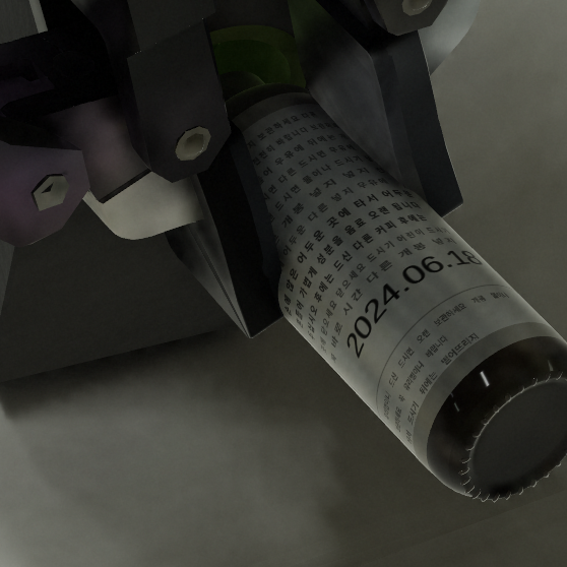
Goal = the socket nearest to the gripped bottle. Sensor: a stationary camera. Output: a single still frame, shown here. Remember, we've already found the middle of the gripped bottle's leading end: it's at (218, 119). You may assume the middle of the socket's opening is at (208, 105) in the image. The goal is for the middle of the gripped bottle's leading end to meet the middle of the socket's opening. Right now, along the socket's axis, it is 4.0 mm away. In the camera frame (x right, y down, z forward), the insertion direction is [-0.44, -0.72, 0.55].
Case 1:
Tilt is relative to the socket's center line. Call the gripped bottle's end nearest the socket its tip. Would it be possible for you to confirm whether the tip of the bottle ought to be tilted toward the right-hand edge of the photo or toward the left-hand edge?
It ought to be tilted toward the right-hand edge.
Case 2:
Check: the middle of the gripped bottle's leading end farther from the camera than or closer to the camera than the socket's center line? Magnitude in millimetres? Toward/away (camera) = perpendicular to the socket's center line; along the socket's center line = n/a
closer, 1.5 mm
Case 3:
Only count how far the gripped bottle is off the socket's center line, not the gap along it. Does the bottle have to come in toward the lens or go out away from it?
out
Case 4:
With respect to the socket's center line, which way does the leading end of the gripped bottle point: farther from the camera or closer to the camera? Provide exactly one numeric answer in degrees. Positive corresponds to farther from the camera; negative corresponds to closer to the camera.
+4
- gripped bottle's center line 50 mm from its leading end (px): (428, 335)
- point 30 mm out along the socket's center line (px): (302, 262)
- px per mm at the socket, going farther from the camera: 4.2
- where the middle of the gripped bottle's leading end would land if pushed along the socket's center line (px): (206, 99)
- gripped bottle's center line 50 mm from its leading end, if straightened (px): (380, 389)
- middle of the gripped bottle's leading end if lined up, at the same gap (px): (220, 125)
